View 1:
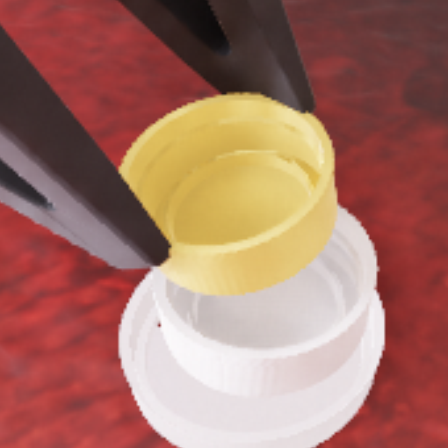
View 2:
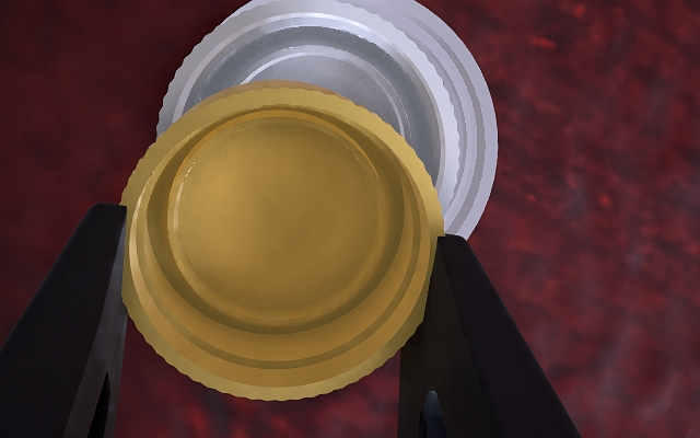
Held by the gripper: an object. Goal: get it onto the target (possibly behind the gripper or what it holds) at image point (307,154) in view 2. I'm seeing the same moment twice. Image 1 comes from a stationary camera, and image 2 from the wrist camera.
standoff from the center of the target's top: 0.42 cm
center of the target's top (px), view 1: (267, 266)
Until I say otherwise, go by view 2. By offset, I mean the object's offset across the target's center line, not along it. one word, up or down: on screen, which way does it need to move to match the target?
up
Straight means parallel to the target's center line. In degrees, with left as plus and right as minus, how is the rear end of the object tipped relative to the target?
-7.3°
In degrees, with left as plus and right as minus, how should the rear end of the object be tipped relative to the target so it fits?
+7.3°
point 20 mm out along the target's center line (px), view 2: (294, 174)
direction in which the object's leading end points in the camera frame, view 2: [-0.12, -0.30, 0.95]
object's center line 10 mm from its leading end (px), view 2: (281, 243)
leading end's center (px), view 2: (277, 213)
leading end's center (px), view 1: (244, 221)
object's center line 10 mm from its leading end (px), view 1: (230, 181)
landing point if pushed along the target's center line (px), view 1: (245, 238)
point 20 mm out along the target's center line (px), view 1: (267, 181)
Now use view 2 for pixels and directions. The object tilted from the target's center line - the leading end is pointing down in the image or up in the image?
up
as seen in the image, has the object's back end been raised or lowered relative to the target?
it's been lowered.
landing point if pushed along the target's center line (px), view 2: (280, 207)
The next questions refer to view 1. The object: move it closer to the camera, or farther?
Closer
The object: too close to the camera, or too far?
Too far
